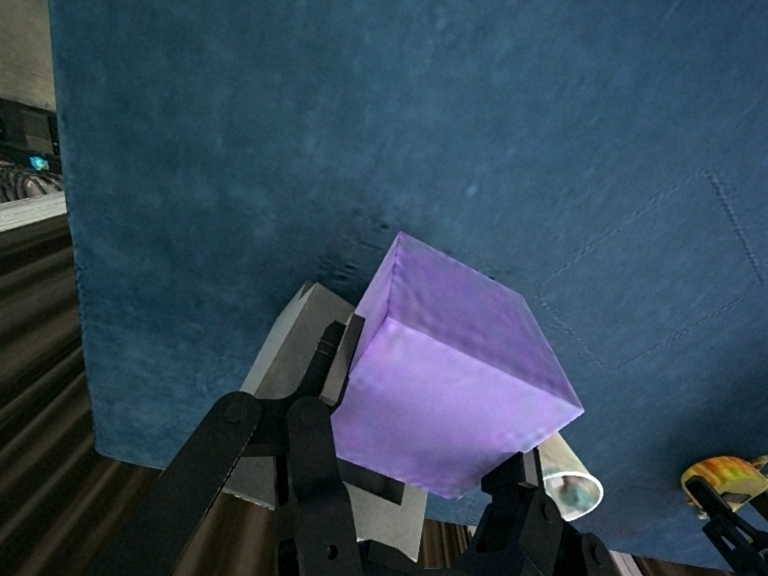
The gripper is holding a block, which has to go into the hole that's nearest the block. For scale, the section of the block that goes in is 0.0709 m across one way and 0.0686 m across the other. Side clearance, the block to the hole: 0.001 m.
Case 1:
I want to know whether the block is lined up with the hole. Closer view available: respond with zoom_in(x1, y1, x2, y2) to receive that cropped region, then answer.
zoom_in(140, 126, 590, 576)
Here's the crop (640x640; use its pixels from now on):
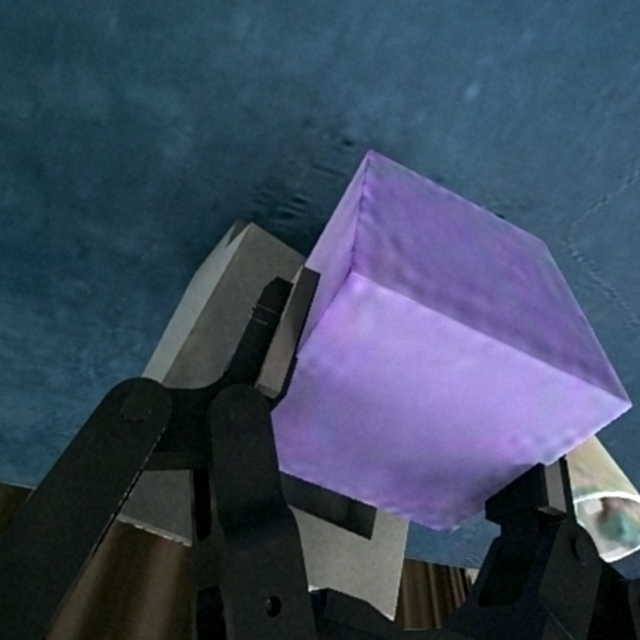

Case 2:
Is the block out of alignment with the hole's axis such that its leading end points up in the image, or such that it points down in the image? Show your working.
Leading end at (355,397)
50 mm back along its center line: (431,305)
If it were straight, that would be at (461,372)
The difference has a component of 73.2 px up in the image
At about 3.6 px/mm, that's 73.2 / 3.6 = 20.3 mm
Its tail end leans asin(20.3 / 50) = 24° that way, so its leading end points down in the image
Answer: down

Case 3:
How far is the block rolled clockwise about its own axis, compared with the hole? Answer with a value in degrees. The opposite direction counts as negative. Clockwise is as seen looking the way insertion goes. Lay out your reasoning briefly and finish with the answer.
Across its leading end, its midline runs from (264,359) to (439,433)
Matched to the hole, that would run from (263,361) to (439,431)
So it's rolled about 1° clockwise
Answer: 1

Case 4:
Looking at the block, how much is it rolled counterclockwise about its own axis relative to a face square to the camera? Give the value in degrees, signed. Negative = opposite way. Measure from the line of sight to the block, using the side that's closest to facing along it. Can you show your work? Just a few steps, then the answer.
Across its leading end, its midline runs from (264,359) to (439,433)
Square to the camera, that would run from (284,331) to (434,472)
So it's rolled about 27° counterclockwise
Answer: 27

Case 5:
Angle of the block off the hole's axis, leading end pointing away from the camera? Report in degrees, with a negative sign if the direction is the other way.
-1

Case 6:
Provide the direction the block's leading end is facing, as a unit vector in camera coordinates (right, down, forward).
[-0.45, 0.74, 0.50]

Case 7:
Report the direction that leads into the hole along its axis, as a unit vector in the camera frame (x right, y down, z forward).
[-0.57, 0.41, 0.71]

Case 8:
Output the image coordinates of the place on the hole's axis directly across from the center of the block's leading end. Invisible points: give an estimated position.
(356,398)

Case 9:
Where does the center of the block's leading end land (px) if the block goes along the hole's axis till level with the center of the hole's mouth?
(320,406)

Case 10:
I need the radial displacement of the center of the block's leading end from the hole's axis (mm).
0.7 mm
